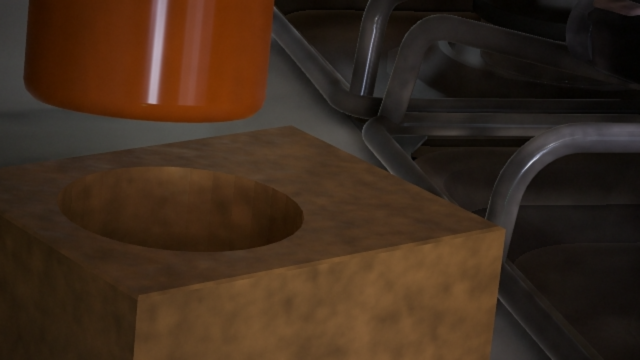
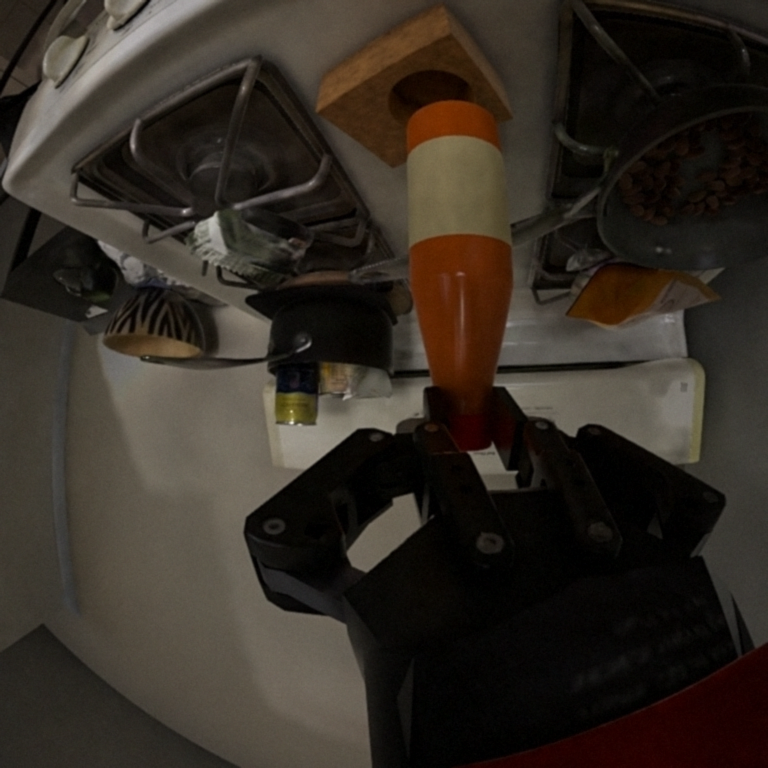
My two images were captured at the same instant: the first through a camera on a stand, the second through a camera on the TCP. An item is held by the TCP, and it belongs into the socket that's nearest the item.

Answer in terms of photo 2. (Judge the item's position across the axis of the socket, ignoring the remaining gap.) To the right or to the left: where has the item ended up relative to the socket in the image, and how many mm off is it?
To the right, 9.2 mm
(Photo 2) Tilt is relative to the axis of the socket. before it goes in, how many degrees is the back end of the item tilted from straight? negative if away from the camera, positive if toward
-10°
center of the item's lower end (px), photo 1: (143, 106)
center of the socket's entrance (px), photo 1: (181, 207)
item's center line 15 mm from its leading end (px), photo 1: (149, 31)
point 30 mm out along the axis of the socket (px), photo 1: (192, 64)
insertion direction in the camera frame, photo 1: [-0.09, 0.94, 0.32]
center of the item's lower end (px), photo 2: (451, 125)
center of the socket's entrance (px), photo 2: (432, 103)
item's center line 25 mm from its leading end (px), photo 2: (455, 162)
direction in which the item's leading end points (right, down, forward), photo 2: [0.00, -1.00, -0.03]
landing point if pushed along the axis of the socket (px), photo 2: (448, 101)
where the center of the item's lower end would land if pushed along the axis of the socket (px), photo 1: (136, 206)
